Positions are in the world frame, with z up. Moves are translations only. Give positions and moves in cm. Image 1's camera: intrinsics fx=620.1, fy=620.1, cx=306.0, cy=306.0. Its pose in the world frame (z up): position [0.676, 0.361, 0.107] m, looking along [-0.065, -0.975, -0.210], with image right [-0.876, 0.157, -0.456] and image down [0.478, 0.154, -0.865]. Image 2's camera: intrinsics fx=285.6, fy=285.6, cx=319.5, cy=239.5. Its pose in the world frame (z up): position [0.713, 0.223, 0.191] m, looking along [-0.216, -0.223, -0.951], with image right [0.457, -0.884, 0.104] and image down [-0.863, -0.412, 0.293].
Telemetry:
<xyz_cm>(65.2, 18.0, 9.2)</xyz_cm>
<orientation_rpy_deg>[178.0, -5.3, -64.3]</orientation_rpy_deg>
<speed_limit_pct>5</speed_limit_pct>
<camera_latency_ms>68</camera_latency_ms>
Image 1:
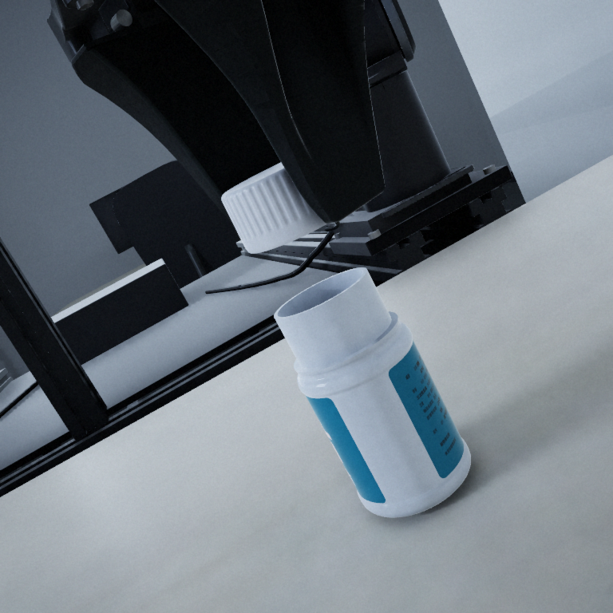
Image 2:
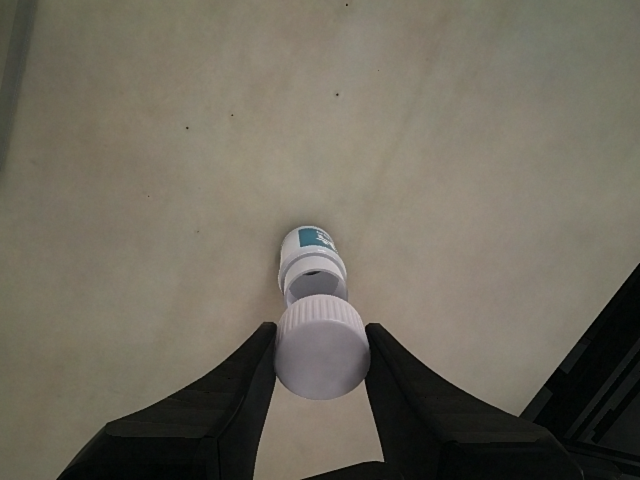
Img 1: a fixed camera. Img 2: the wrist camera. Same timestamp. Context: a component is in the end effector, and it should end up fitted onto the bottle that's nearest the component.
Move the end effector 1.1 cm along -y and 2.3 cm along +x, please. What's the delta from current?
(2.3, -1.1, 0.0)
